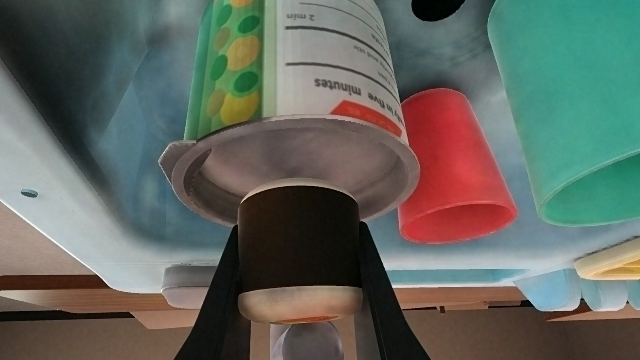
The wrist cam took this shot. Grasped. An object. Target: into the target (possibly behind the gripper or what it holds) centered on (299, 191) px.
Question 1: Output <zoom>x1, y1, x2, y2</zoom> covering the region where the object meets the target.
<zoom>150, 0, 510, 360</zoom>
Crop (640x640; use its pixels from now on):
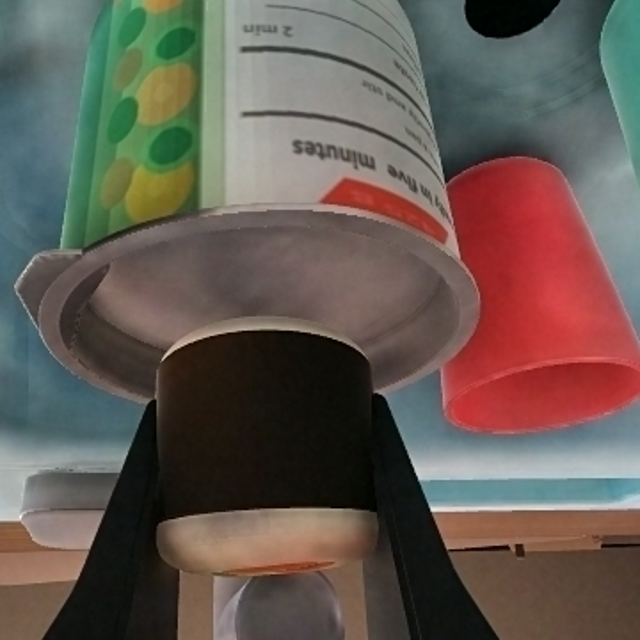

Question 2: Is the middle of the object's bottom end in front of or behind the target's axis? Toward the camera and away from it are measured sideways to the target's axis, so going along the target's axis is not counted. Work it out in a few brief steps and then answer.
Leading end at (264, 351), target at (265, 341)
Gap along the axis ≈ 0.9 mm
Pushed straight in, it lands at (264, 346)
Its miss has a component of 4.7 px away from the viewer
Scale that way ≈ 2.81 px/mm
Offset = 4.7 / 2.81 = 1.7 mm
So: Behind

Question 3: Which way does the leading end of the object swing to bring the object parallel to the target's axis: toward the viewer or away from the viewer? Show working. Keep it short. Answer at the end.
Leading end at (264, 351)
30 mm back along its center line: (271, 549)
If it were straight, that would be at (271, 548)
The difference has a component of 2.3 px away from the viewer
At about 1.24 px/mm, that's 2.3 / 1.24 = 1.9 mm
Its rear end leans asin(1.9 / 30) = 4° that way, so its leading end points toward the viewer
So: Away
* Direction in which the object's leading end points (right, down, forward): [-0.06, -0.91, 0.42]
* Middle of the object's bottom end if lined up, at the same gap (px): (265, 346)
